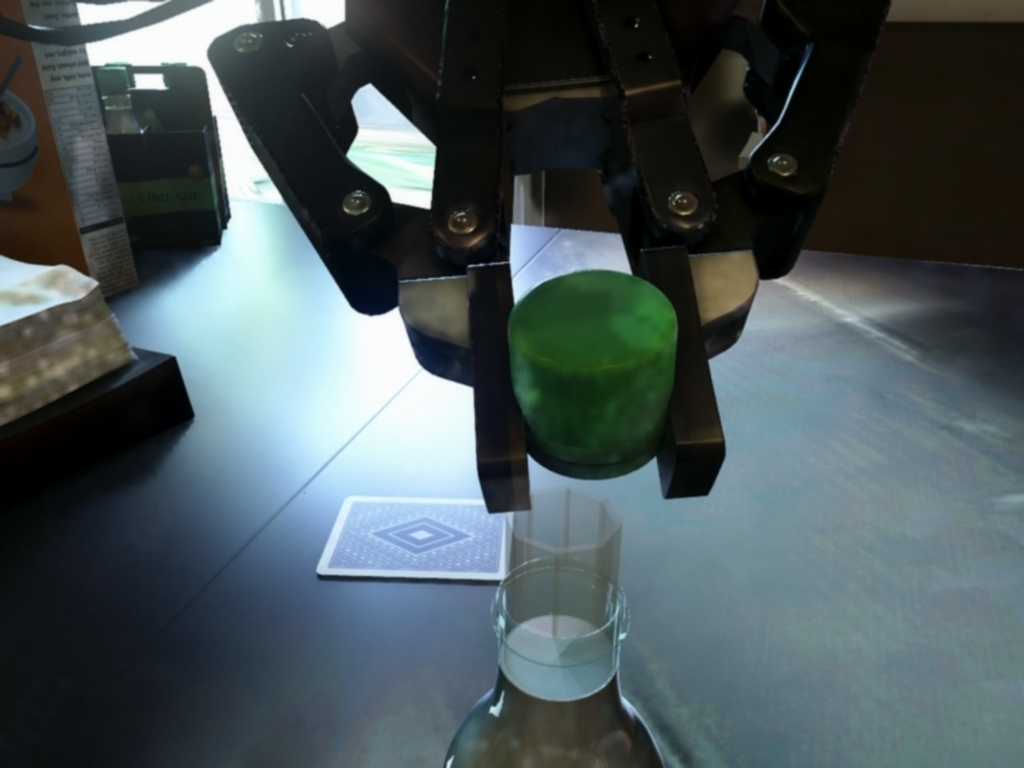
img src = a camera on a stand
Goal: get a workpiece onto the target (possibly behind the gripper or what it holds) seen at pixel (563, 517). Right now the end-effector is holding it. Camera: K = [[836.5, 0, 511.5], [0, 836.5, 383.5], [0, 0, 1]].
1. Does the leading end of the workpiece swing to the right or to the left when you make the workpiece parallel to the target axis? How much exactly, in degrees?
2.3 degrees left
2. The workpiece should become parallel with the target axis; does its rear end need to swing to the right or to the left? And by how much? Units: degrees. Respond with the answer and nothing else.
2.3 degrees right
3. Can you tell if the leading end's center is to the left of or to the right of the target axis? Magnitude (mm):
4 mm right
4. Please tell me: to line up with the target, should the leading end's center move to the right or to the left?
left
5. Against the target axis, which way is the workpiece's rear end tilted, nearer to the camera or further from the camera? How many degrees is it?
16.5 degrees nearer
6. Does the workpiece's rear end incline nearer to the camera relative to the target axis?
yes
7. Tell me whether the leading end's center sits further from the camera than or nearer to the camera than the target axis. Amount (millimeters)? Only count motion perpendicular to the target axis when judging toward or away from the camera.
0 mm
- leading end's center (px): (592, 423)
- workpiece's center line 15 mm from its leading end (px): (591, 355)
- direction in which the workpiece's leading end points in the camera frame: [0.07, 0.73, 0.68]
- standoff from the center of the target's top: 19 mm
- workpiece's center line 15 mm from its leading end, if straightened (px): (595, 340)
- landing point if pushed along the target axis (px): (587, 519)
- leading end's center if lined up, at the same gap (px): (566, 421)
